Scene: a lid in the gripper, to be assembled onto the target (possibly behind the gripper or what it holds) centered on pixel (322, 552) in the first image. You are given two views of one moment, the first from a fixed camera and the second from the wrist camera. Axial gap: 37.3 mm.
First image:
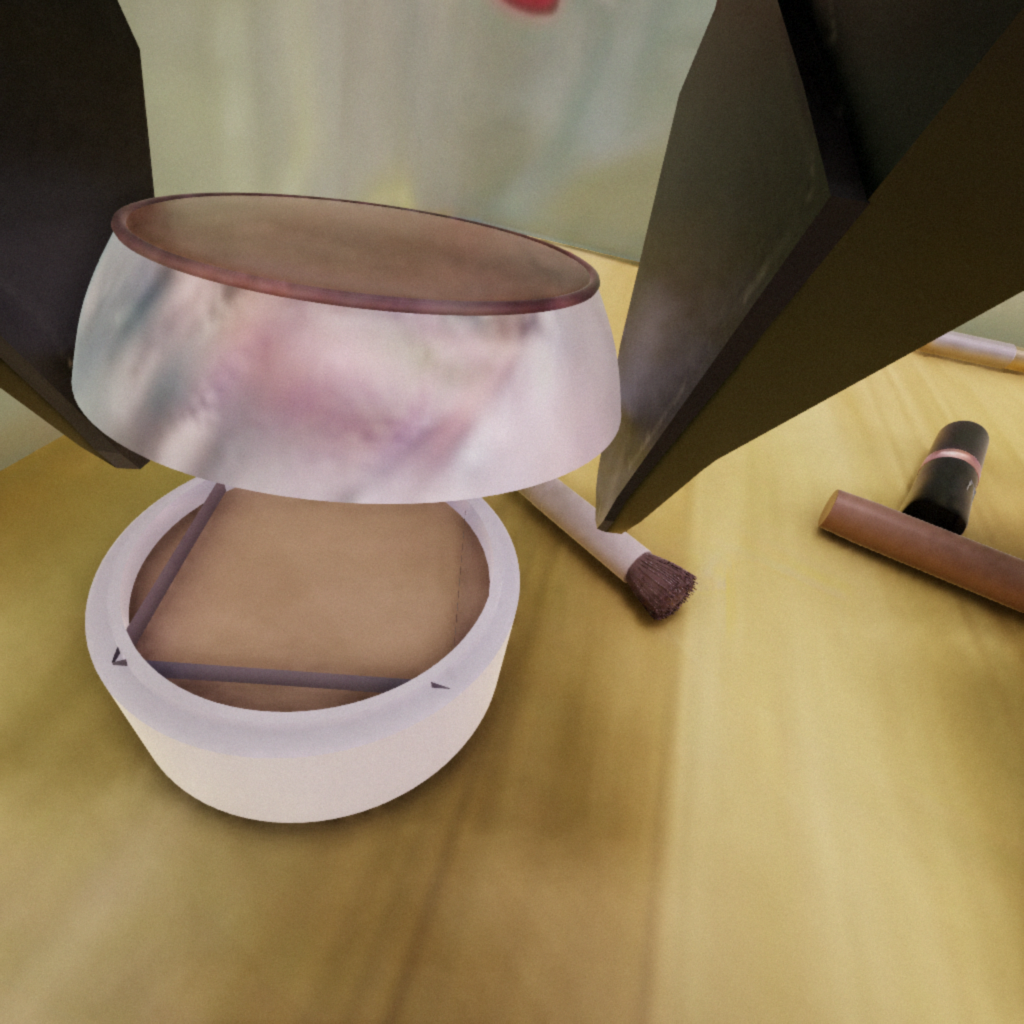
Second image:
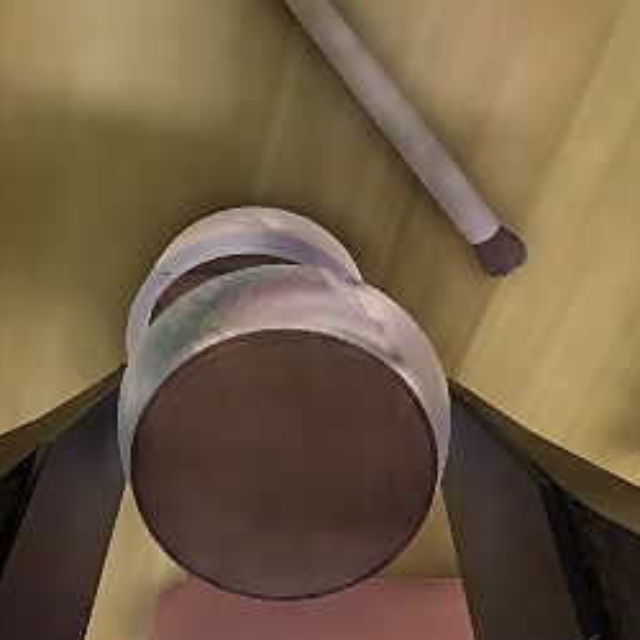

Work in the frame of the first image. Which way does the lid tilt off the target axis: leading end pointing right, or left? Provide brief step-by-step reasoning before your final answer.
Leading end at (377, 364)
10 mm back along its center line: (378, 297)
If it were straight, that would be at (376, 299)
The difference has a component of 3.0 px right
At about 7.22 px/mm, that's 3.0 / 7.22 = 0.4 mm
Its rear end leans asin(0.4 / 10) = 2° that way, so its leading end points left
Answer: Left
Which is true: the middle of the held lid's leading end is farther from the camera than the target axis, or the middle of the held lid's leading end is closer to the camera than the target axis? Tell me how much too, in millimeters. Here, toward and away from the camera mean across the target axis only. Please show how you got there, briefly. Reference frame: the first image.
The first image: leading end at (377, 364), target at (322, 552)
The second image: leading end at (283, 424), target at (252, 356)
Let g be the gap along the axis, d the offset away from the first image's camera, and s the offset to the right in the first image
s ≈ 10.6 mm
In the first image it looks 27.5 mm out along the axis: 0.7 g + 0.71 d - 0.05 s = 27.5
In the second image it looks 14.5 mm out along the axis: 0.53 g - 0.78 d - 0.32 s = 14.5
Solving: g = 37.5 mm, d = 2.5 mm
Answer: 2.5 mm farther
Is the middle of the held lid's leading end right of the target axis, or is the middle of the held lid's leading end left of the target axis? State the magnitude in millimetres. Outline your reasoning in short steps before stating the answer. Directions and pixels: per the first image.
Leading end at (377, 364), target at (322, 552)
Gap along the axis ≈ 37.3 mm
Pushed straight on, it lands at (380, 538)
Its miss has a component of 57.8 px right
Scale that way ≈ 5.44 px/mm
Offset = 57.8 / 5.44 = 10.6 mm
Answer: 10.6 mm right
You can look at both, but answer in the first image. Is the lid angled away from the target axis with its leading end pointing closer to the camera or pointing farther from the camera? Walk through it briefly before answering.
If it were straight, the lid would be seen about 62° from end-on
It's seen about 69° from end-on
Its rear end leans 69 - 62 = 7° farther from the camera, so its leading end points closer to the camera
Answer: Closer
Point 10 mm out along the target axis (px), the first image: (318, 512)
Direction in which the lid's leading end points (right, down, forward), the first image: [-0.15, 0.82, 0.55]
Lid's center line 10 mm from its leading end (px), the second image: (283, 451)
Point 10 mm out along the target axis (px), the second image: (250, 375)
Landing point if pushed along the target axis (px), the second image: (284, 340)
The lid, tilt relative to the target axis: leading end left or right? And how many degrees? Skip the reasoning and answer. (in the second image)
0 deg
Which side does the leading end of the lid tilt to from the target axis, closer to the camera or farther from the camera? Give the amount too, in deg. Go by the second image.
7 deg farther
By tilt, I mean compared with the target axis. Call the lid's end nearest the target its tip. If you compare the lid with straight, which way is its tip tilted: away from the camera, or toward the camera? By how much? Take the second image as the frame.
Away from the camera, 7 degrees
